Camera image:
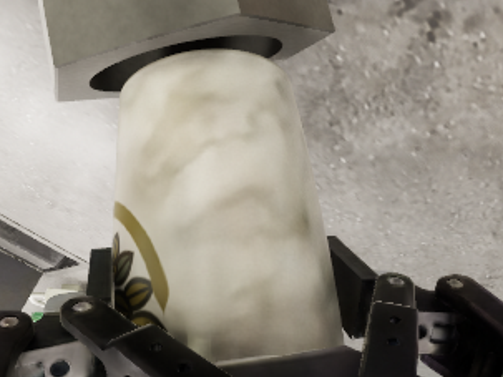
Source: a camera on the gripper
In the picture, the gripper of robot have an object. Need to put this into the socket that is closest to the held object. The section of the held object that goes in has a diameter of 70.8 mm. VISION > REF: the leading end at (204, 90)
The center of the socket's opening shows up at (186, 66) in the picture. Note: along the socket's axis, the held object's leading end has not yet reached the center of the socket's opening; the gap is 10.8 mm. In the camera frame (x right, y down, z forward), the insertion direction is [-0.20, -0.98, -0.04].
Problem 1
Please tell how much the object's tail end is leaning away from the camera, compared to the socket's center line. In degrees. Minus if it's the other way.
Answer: -19

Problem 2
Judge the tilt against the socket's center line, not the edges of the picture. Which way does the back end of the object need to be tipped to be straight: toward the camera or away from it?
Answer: The back end needs to be tipped away from the camera.

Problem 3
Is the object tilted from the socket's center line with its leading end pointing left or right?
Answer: Right

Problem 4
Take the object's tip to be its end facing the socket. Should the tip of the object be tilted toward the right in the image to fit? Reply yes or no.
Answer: no

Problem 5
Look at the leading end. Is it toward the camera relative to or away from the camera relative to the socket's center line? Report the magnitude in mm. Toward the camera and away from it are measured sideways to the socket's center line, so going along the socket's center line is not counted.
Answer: Can't tell exactly from this view: probably between 7.0 mm toward and 7.0 mm away. I'd look again from closer, or from another side.

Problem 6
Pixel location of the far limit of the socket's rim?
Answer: (190, 82)

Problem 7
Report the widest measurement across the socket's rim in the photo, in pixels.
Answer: 197 px

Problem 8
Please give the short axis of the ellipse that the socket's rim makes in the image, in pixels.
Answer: 41 px

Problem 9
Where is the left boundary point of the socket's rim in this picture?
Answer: (92, 88)

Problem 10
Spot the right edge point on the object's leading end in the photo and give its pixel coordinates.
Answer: (287, 82)

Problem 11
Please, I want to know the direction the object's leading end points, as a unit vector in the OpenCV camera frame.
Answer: [-0.05, -0.96, 0.26]

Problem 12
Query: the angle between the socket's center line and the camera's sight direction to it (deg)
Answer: 78 deg

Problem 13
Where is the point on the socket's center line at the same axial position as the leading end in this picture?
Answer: (192, 93)

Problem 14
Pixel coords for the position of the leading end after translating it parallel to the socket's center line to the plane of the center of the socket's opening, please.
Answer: (198, 63)
